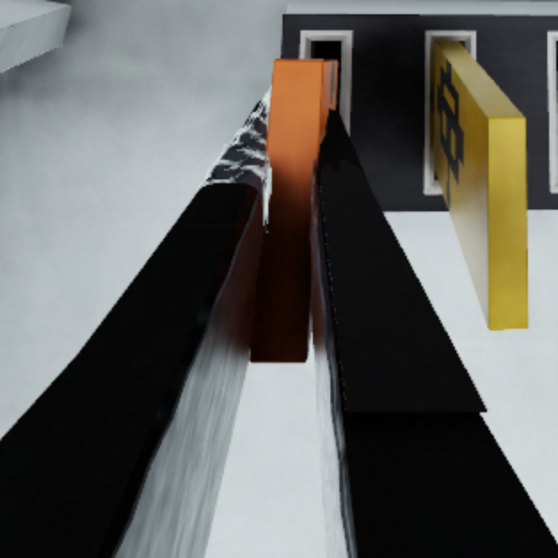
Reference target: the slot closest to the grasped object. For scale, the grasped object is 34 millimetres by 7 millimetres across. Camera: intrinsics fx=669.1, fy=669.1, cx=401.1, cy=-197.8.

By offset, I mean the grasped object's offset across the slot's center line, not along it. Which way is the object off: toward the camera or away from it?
Away from the camera, 3.1 mm.
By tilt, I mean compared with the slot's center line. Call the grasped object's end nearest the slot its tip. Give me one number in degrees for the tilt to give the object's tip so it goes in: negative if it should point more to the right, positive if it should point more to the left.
+2°
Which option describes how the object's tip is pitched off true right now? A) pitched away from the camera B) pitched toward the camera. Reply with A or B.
A
